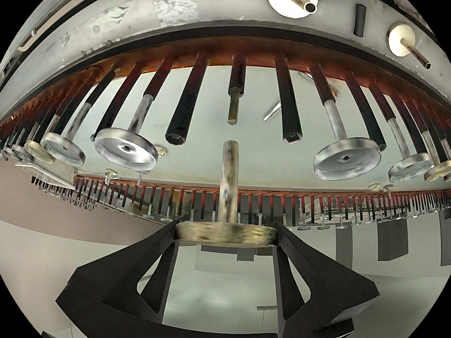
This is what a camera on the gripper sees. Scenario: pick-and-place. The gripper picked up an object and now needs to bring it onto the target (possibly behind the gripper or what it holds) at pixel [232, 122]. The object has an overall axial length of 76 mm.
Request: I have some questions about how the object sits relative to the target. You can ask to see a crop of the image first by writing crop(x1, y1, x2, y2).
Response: crop(200, 100, 300, 200)
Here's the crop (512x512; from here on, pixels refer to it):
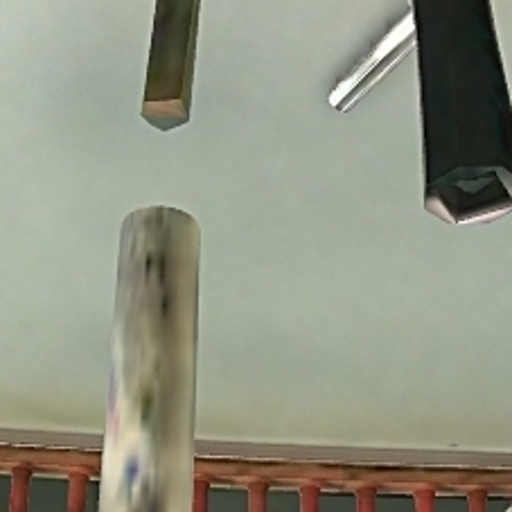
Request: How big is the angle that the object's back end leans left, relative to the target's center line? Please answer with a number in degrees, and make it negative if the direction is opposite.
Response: -1
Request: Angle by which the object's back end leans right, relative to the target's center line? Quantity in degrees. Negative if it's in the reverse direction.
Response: 1
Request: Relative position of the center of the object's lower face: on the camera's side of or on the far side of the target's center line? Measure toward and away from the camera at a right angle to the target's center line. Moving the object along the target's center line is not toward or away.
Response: Far side
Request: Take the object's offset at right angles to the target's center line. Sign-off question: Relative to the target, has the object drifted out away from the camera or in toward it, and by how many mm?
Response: Out away from the camera, 1.8 mm
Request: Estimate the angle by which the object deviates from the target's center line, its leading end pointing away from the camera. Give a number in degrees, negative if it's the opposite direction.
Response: 4
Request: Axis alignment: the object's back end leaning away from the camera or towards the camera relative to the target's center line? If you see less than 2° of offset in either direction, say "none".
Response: Towards
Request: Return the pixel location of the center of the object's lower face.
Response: (160, 230)
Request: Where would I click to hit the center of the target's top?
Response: (165, 116)
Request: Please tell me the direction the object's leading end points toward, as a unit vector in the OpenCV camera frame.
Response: [0.06, -0.88, 0.47]
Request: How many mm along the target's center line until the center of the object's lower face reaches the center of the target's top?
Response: 21.5 mm
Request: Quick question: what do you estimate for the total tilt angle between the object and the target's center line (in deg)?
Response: 4
